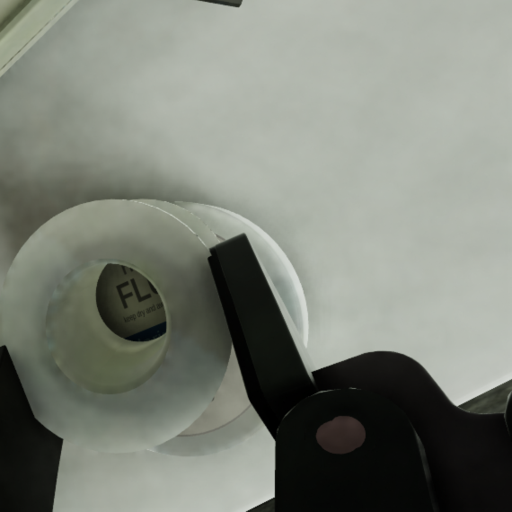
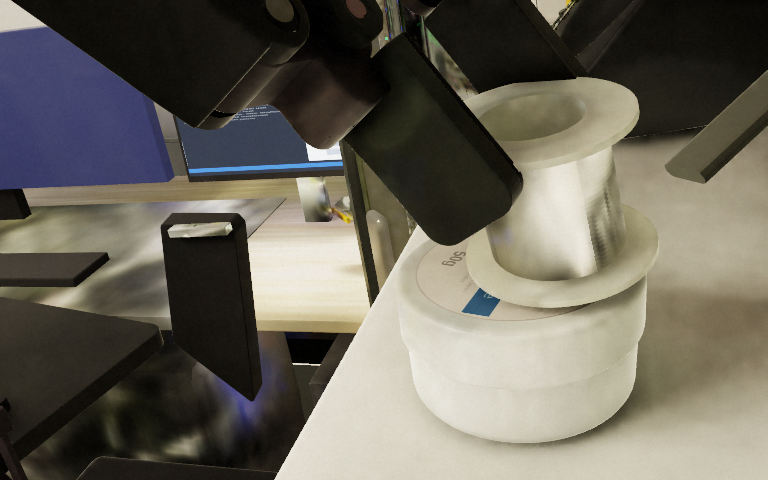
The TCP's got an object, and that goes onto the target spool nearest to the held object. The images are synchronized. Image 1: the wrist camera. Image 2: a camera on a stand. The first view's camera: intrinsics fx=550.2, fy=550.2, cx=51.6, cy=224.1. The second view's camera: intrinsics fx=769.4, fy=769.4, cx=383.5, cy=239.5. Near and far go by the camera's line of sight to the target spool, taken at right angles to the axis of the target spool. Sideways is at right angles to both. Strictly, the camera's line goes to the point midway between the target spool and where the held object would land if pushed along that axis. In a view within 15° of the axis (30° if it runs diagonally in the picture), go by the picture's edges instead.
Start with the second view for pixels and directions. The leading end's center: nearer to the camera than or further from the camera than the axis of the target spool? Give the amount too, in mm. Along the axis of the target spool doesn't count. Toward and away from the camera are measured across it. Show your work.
The second view: leading end at (559, 249), target spool at (516, 264)
The first view: leading end at (138, 295), target spool at (168, 329)
Let g be the gap along the axis, d the offset away from the second view's camera, and s the offset to the right in the second view
s ≈ 9.8 mm
In the second view it looks 2.6 mm out along the axis: 0.88 g + 0.47 d - 0.01 s = 2.6
In the first view it looks 1.1 mm out along the axis: 0.33 g + 0.93 d + 0.15 s = 1.1
Solving: g = 4.0 mm, d = -1.8 mm
Answer: Nearer, 1.8 mm

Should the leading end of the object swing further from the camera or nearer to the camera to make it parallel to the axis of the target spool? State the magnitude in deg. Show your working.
If it were straight, the object would be seen about 63° from end-on
It's seen about 58° from end-on
Its rear end leans 63 - 58 = 5° nearer to the camera, so its leading end points further from the camera
Answer: Nearer, 5 degrees

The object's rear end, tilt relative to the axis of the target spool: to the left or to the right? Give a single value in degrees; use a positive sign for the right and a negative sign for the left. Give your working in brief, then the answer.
Leading end at (559, 249)
30 mm back along its center line: (537, 126)
If it were straight, that would be at (550, 120)
The difference has a component of 13.5 px to the left
At about 4.96 px/mm, that's 13.5 / 4.96 = 2.7 mm
Its rear end leans asin(2.7 / 30) = 5° that way, so its leading end points to the right
Answer: -5
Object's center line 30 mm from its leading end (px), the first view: (104, 318)
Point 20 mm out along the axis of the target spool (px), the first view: (140, 347)
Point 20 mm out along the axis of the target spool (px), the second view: (509, 184)
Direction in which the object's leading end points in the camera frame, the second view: [0.25, 0.85, 0.47]
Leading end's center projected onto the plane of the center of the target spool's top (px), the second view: (560, 265)
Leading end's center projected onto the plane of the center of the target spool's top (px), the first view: (144, 293)

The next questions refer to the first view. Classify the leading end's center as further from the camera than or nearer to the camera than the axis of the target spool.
Further

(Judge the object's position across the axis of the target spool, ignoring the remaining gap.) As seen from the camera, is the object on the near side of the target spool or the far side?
far
